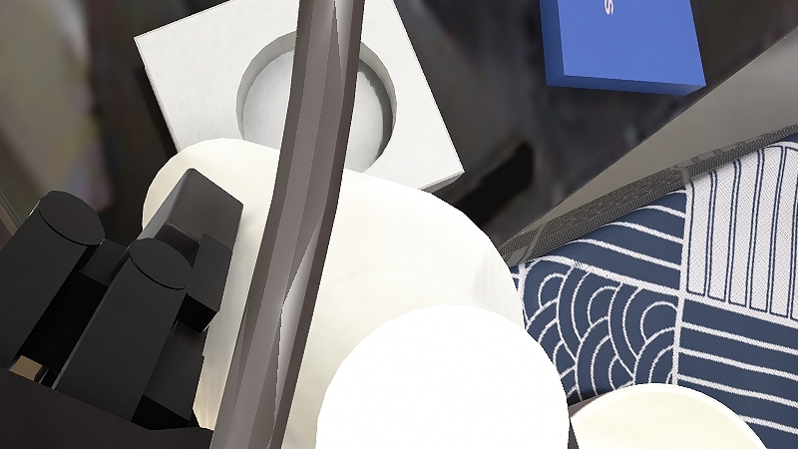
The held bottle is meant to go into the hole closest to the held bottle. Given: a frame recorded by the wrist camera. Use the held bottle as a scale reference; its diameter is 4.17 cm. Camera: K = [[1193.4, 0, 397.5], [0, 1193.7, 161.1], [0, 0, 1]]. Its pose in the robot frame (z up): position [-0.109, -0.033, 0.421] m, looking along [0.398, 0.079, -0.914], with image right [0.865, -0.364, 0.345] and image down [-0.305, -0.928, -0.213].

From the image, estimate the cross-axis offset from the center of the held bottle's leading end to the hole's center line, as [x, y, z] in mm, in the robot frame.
[30.9, 20.3, 10.4]
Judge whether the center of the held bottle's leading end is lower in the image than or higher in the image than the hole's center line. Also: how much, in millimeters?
lower, 30.8 mm
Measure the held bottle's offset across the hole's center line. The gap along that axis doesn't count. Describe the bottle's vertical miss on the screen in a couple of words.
Too far down
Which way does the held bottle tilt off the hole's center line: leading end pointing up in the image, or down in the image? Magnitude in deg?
up, 9°
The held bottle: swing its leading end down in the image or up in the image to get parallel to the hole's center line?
down
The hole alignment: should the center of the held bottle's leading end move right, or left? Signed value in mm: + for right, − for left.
23.0
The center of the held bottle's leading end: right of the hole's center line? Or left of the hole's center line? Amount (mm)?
left, 23.0 mm
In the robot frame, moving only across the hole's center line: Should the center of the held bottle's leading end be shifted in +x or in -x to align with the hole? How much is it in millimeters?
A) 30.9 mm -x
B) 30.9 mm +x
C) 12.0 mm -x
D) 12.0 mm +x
B
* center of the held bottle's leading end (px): [225, 219]
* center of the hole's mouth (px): [316, 107]
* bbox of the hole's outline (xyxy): [235, 28, 396, 187]
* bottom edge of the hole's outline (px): [316, 187]
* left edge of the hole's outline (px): [235, 106]
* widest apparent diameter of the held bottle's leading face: 165 px
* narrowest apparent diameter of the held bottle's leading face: 161 px
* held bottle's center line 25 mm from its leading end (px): [235, 229]
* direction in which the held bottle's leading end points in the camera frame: [-0.24, -0.05, 0.97]
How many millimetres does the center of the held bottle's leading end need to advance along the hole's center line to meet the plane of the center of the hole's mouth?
Hard to tell when looking along the axis: about 5 to 38 mm. A look from the side would help.
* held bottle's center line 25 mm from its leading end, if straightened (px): [215, 213]
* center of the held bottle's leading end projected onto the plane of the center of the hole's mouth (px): [228, 221]
